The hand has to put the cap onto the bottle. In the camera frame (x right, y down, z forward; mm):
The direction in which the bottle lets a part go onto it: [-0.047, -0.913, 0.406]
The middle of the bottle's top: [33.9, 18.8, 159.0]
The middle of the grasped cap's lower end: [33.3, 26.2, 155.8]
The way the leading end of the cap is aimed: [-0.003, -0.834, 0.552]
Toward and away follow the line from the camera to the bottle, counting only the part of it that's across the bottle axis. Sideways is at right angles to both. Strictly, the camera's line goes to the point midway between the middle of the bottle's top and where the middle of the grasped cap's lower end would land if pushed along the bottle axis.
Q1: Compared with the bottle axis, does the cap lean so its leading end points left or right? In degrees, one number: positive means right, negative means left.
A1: 0
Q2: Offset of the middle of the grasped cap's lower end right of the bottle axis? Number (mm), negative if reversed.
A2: -1
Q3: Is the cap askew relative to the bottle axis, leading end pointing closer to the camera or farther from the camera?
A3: farther
